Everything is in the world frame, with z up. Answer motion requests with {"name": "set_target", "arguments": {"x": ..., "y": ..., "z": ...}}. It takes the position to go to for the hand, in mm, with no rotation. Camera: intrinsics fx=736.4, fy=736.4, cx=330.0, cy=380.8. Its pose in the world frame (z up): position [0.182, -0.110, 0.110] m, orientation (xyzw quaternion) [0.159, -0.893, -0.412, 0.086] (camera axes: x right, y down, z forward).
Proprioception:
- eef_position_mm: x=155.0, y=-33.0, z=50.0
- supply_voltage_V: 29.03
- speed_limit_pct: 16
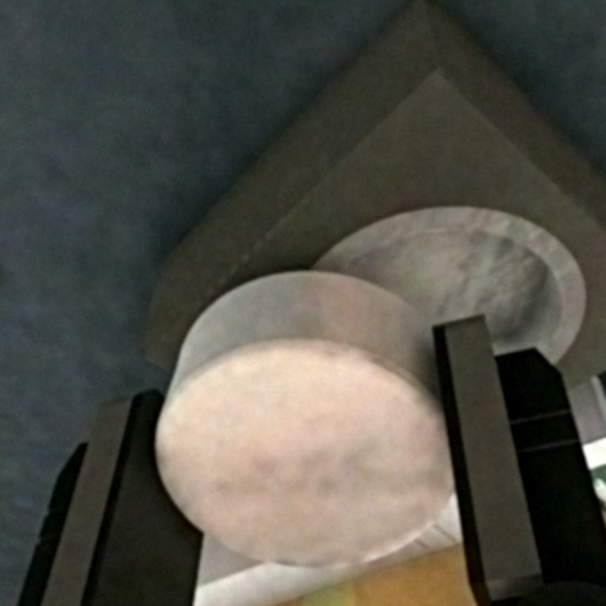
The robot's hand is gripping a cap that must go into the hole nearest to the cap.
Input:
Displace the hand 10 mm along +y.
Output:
{"name": "set_target", "arguments": {"x": 155.0, "y": -23.0, "z": 50.0}}
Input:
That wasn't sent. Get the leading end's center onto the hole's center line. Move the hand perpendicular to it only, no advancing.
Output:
{"name": "set_target", "arguments": {"x": 134.6, "y": -36.2, "z": 50.0}}
